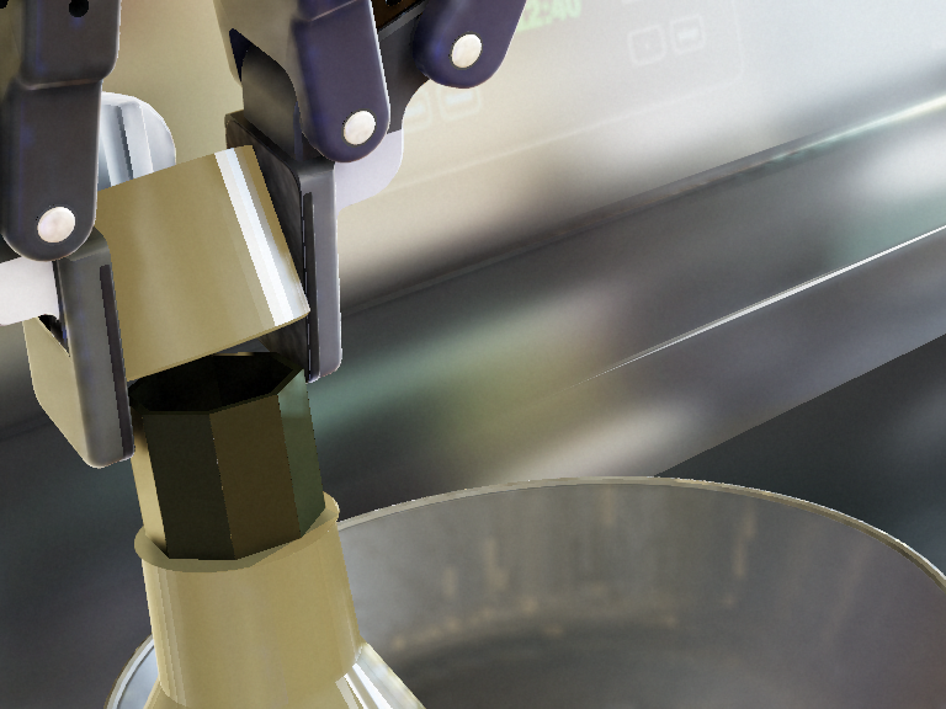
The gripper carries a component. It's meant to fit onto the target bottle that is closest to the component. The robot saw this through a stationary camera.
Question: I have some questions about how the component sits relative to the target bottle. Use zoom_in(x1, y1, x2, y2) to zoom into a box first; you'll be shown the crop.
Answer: zoom_in(0, 100, 330, 430)
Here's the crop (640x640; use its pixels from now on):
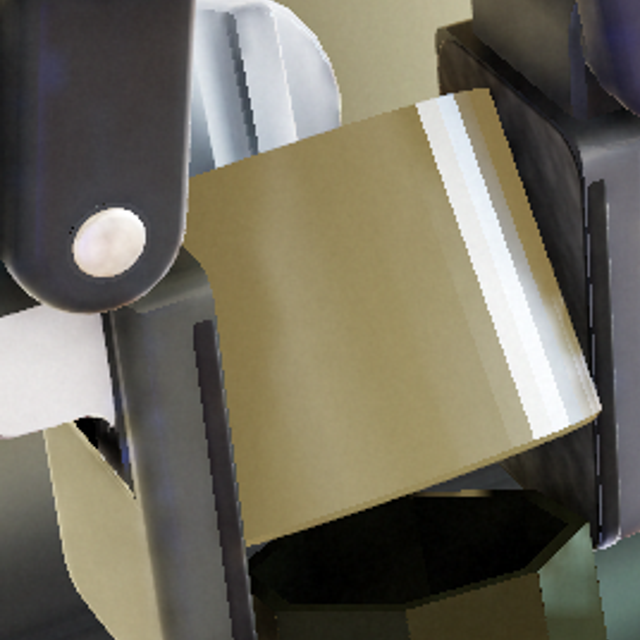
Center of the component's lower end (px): (399, 485)
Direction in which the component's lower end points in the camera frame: [0.32, 0.94, 0.10]
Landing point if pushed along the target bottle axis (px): (410, 544)
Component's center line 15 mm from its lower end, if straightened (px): (365, 292)
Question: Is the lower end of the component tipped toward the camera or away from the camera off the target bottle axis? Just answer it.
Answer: Toward
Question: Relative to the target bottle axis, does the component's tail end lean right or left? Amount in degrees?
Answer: 10 degrees left
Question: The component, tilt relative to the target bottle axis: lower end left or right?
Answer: Right
